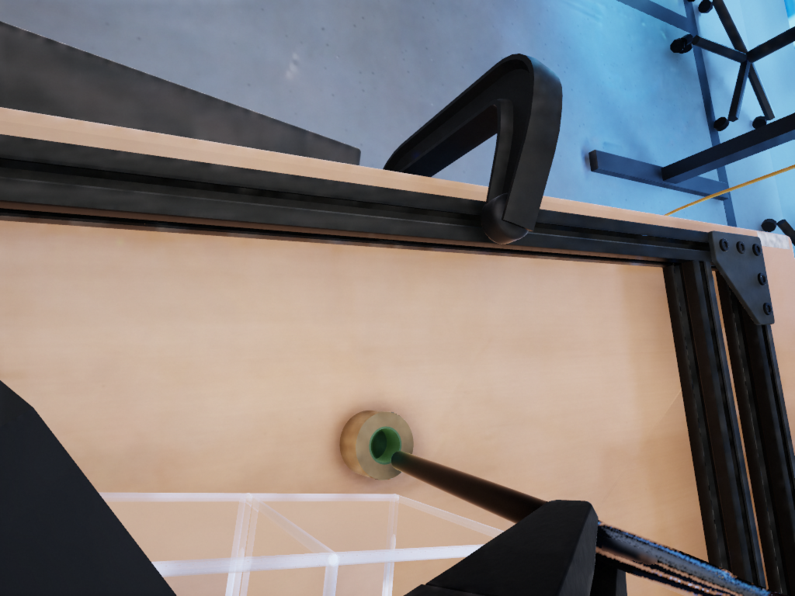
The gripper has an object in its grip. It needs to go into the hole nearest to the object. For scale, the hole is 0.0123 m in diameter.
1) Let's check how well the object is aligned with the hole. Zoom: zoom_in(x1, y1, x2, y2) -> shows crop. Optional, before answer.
zoom_in(350, 420, 450, 520)
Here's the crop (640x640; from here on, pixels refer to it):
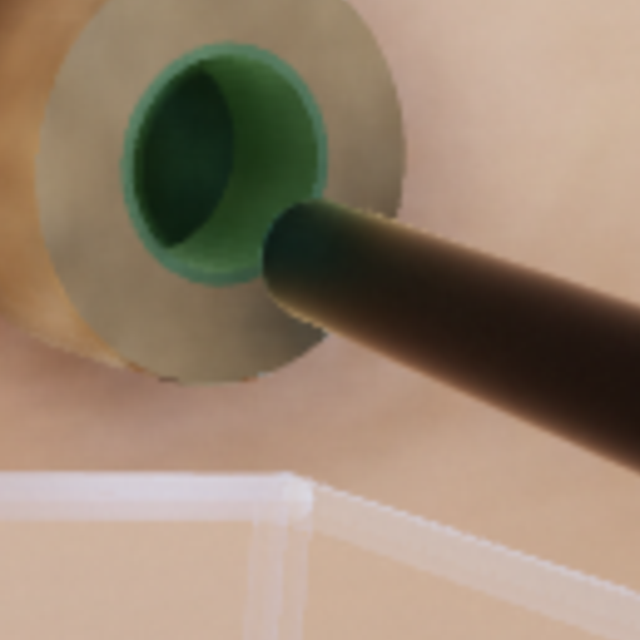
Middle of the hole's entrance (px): (226, 163)
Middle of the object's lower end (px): (299, 251)
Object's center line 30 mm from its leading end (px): (579, 367)
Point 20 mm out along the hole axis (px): (402, 194)
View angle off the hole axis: 28°
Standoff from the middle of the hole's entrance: 1.7 mm
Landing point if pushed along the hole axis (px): (285, 248)
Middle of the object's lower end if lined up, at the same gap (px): (240, 165)
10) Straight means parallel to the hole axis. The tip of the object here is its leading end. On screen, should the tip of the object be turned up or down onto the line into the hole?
down
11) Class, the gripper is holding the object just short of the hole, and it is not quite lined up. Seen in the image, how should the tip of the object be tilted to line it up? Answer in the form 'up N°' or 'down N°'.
down 5°
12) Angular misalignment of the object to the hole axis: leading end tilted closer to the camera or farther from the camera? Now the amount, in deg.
0°
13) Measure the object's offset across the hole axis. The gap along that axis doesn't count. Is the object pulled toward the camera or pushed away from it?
pushed
